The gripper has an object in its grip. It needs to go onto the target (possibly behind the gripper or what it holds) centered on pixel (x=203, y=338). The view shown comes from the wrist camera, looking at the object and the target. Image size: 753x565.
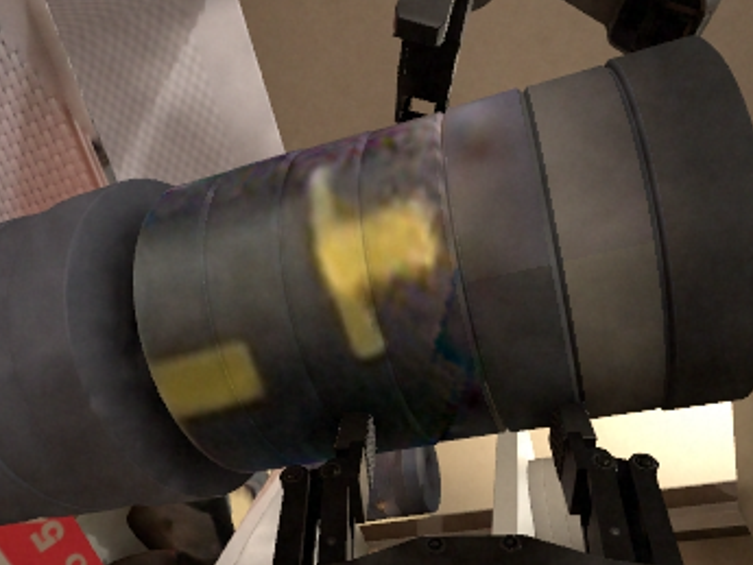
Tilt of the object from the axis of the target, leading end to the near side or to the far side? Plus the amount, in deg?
1° to the near side
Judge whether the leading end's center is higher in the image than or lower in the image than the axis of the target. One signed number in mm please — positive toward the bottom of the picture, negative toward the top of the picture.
0
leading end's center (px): (235, 330)
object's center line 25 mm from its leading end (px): (292, 317)
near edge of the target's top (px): (78, 366)
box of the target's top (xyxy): [68, 178, 283, 497]
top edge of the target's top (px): (159, 179)
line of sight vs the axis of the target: 56°
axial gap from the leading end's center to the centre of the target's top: 15 mm
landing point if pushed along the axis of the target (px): (203, 337)
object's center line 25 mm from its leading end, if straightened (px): (291, 317)
